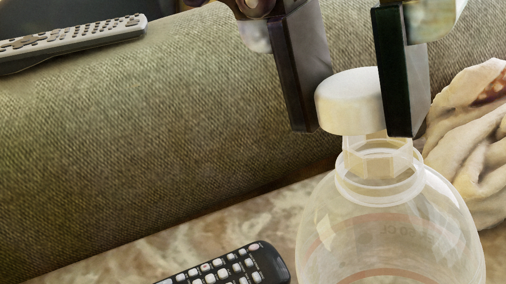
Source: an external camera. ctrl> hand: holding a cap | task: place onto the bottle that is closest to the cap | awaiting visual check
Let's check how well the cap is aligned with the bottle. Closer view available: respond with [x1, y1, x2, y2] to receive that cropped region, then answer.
[270, 50, 440, 220]
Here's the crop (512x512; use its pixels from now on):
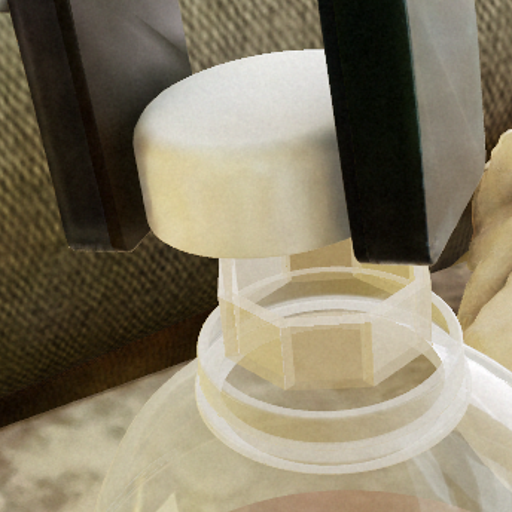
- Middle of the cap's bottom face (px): (277, 194)
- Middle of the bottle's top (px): (320, 265)
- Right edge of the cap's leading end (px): (415, 173)
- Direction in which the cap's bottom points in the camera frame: [0.26, 0.86, 0.44]
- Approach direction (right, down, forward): [0.20, 0.82, 0.53]
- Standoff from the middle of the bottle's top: 5.2 mm
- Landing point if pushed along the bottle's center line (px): (281, 237)
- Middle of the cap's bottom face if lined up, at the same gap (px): (317, 221)
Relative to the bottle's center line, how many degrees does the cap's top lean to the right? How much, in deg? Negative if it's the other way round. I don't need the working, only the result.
-4
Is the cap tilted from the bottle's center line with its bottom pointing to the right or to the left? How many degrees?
4° right
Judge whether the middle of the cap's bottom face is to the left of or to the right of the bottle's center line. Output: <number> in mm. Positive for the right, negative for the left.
-3.6
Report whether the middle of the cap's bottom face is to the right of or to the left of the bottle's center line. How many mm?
3.6 mm left
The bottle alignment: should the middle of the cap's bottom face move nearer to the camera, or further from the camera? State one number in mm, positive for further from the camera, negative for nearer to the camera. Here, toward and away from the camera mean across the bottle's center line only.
-5.8
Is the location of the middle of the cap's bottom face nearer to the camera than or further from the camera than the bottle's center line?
Further
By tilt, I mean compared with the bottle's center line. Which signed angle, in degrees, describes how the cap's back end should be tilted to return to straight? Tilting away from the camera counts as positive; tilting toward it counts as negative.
-5°
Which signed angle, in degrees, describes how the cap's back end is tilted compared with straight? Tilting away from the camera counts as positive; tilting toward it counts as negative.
+5°
